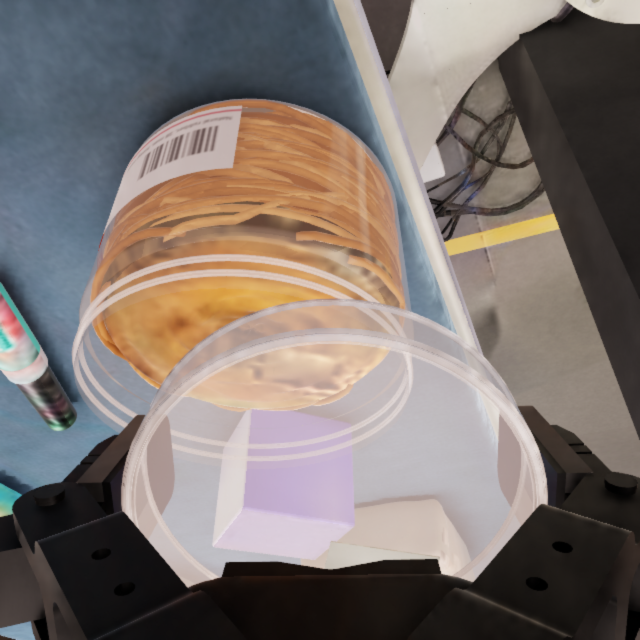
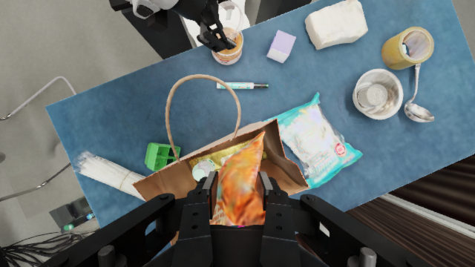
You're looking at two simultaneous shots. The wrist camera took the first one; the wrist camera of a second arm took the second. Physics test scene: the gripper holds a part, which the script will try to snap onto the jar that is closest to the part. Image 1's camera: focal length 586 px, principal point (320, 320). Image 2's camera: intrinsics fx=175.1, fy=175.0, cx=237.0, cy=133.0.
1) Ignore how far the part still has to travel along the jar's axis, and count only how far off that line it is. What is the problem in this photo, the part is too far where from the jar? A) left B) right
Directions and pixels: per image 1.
B
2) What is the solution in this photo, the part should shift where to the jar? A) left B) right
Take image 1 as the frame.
A
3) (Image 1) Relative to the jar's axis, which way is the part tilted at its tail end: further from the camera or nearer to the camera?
nearer
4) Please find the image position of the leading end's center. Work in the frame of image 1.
(332, 475)
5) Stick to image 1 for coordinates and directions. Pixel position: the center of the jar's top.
(246, 387)
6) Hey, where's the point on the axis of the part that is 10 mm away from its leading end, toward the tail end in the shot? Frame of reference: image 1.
(332, 507)
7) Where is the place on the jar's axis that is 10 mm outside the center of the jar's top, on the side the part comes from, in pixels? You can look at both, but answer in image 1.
(242, 424)
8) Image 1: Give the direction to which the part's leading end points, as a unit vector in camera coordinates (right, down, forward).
[0.02, -0.40, 0.92]
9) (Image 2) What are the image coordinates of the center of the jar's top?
(226, 38)
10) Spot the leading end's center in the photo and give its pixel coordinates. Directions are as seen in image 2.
(226, 24)
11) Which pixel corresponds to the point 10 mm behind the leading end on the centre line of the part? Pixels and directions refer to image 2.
(224, 21)
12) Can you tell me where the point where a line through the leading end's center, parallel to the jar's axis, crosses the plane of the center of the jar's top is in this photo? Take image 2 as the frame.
(226, 29)
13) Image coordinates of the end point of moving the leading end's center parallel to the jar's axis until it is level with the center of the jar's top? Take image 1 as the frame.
(331, 388)
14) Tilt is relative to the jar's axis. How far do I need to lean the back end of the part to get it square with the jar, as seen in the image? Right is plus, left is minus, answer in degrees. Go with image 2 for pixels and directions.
27°
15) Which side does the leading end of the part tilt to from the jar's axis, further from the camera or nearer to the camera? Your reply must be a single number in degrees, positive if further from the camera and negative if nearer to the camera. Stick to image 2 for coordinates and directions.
1
